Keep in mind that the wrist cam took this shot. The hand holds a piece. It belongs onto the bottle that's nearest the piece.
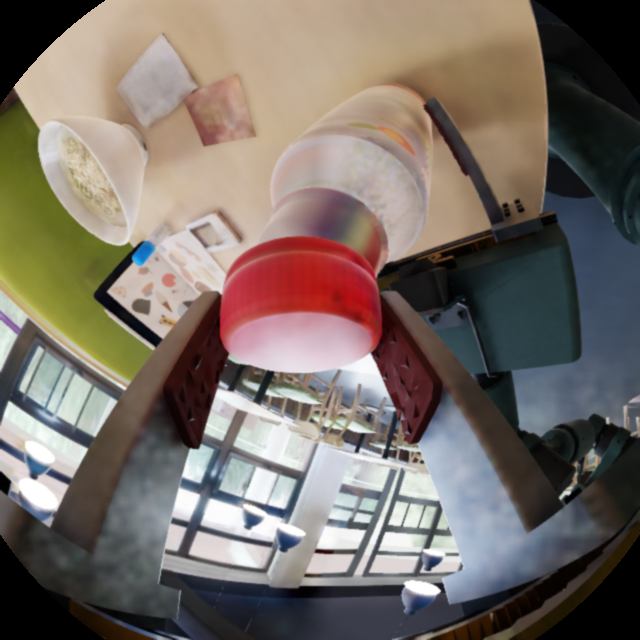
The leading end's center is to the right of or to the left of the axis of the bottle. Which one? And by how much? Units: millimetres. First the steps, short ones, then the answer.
Leading end at (300,291), bottle at (312,270)
Gap along the axis ≈ 8.4 mm
Pushed straight on, it lands at (311,269)
Its miss has a component of 1.6 px to the left
Scale that way ≈ 3.44 px/mm
Offset = 1.6 / 3.44 = 0.5 mm
=> 0.5 mm left
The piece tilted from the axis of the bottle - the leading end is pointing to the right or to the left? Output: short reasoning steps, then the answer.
Leading end at (300,291)
10 mm back along its center line: (300,323)
If it were straight, that would be at (285,321)
The difference has a component of 14.3 px to the right
At about 3.94 px/mm, that's 14.3 / 3.94 = 3.6 mm
Its back end leans asin(3.6 / 10) = 21° that way, so its leading end points to the left
=> left
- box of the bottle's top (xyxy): [257, 220, 373, 307]
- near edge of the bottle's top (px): (333,228)
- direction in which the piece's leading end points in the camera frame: [-0.05, -0.87, 0.50]
